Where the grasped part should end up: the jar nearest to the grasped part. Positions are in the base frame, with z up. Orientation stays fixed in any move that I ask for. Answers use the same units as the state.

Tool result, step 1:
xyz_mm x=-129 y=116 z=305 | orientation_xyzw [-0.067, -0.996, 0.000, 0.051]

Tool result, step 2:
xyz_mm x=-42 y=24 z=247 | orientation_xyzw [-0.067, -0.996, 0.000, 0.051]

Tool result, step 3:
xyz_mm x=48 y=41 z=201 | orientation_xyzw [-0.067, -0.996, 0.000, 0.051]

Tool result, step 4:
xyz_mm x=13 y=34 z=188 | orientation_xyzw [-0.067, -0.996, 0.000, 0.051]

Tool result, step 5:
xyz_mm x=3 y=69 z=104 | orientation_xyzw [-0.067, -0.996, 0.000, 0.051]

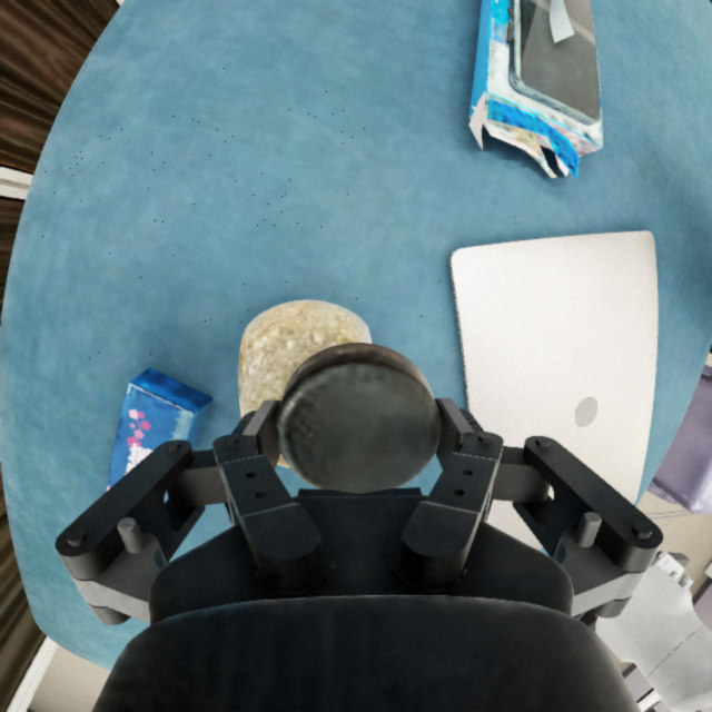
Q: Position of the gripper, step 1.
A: x=-129 y=116 z=305

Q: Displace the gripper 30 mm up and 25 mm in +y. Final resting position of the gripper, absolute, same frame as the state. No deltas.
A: x=3 y=94 z=134
